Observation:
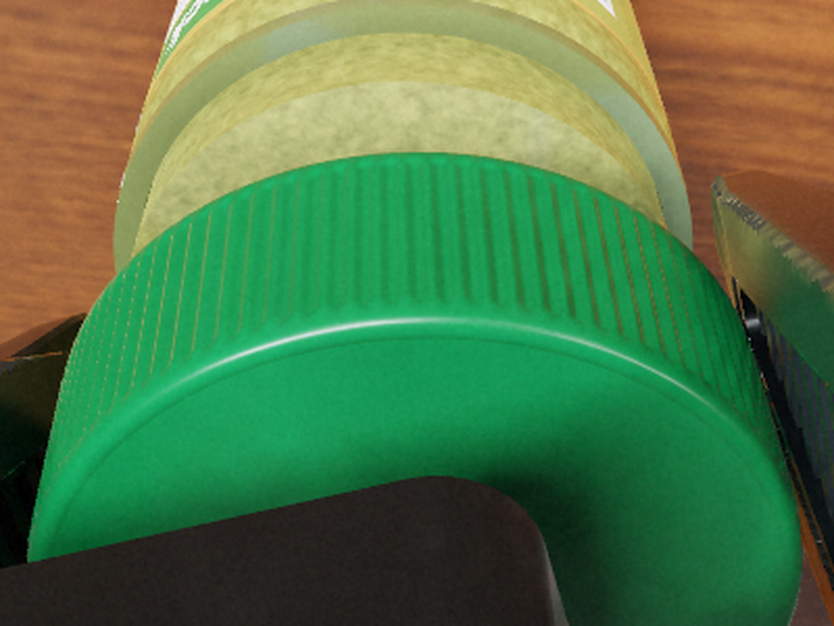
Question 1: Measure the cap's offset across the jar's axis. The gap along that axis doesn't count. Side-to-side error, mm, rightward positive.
1 mm
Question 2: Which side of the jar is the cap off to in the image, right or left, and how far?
Right, 1 mm
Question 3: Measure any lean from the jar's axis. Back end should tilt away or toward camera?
toward
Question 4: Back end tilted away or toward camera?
away
